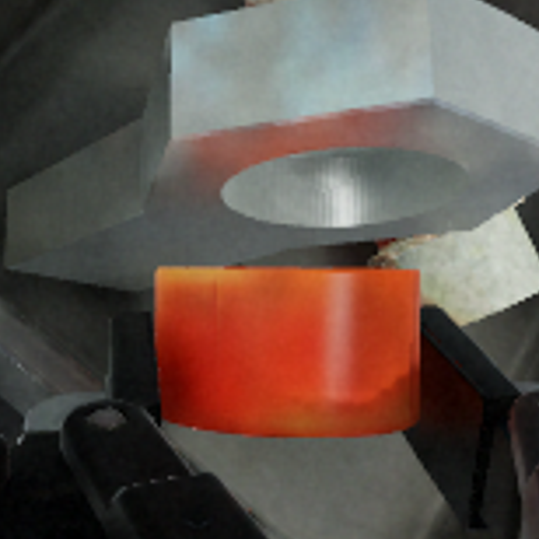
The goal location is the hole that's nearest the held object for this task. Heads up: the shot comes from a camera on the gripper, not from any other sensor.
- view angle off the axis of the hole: 71°
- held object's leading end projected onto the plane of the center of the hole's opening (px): x=282, y=165
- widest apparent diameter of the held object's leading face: 265 px
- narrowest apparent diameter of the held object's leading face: 3 px
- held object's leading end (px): x=285, y=268
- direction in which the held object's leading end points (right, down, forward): [0.01, -1.00, -0.02]
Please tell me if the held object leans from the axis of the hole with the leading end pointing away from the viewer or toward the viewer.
toward
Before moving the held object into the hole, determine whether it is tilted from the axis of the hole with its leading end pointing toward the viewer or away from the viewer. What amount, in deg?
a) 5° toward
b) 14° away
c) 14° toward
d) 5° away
c
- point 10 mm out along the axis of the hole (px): x=344, y=244
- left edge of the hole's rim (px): x=222, y=197
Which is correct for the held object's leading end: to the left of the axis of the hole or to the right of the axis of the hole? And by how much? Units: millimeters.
left, 10.1 mm
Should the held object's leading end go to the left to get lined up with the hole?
no
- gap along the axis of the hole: 18.1 mm
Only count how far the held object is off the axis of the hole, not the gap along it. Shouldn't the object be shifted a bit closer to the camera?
No
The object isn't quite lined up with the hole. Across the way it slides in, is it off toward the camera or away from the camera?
toward
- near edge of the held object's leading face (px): x=279, y=268
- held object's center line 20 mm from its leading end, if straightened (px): x=288, y=388
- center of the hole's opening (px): x=342, y=191
